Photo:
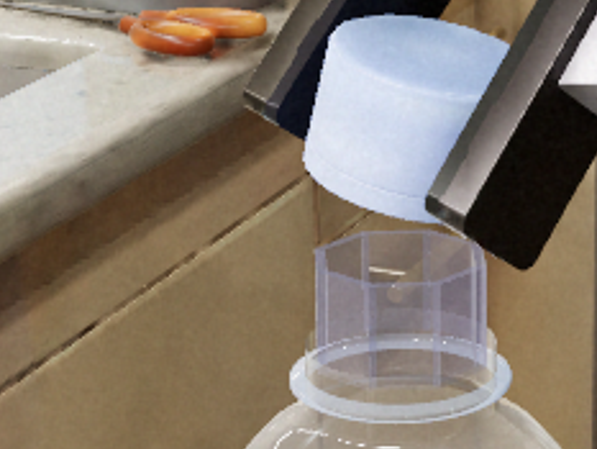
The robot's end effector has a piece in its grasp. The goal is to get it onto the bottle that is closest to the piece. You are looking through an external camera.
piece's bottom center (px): (410, 176)
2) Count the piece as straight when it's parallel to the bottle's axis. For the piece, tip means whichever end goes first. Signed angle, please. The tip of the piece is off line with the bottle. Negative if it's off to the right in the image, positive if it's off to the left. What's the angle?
11.8°
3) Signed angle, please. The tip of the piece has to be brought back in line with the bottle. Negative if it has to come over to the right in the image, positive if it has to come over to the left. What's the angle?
-11.8°
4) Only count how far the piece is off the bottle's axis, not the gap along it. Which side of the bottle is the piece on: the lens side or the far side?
the far side
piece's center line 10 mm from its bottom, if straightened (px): (410, 107)
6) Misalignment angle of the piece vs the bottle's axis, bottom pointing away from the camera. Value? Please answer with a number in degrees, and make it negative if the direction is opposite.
5.7
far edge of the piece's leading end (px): (412, 135)
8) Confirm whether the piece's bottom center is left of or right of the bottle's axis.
right
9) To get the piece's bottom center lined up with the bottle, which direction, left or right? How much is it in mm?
1.6 mm left
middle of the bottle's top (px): (400, 257)
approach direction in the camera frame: [-0.01, 0.96, 0.27]
